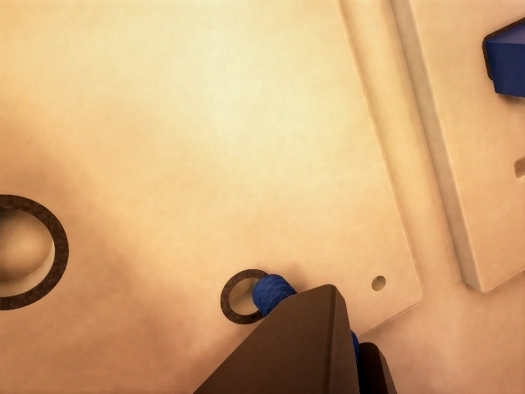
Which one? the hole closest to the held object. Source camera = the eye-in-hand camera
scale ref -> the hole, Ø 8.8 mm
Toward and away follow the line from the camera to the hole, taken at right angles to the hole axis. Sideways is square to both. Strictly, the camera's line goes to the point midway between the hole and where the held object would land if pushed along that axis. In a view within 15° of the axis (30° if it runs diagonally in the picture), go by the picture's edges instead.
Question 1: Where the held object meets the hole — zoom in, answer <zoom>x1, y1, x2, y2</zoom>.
<zoom>190, 220, 330, 360</zoom>
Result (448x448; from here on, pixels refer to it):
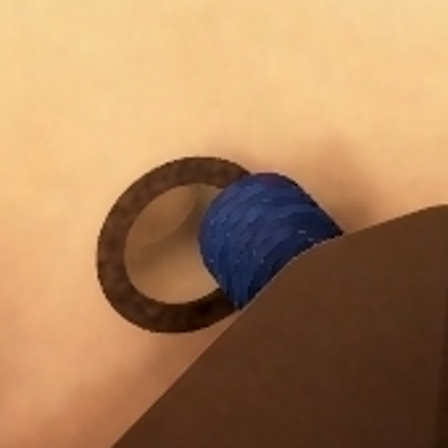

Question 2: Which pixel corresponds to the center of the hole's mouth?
[188, 246]

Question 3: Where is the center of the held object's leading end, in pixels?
[254, 227]

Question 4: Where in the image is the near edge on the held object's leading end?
[219, 187]

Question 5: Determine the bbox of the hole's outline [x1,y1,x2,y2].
[124, 184, 251, 306]

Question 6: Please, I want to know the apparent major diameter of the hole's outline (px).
135 px

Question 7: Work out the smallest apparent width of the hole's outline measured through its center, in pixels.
114 px

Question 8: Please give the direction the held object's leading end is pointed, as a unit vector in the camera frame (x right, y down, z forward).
[-0.35, -0.29, 0.89]

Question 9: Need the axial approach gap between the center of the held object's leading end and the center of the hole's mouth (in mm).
1.1 mm

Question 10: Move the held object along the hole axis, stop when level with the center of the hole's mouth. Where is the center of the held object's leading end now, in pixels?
[248, 220]

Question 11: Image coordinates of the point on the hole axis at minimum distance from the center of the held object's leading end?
[194, 253]

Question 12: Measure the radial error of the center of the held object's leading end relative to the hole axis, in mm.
4.4 mm
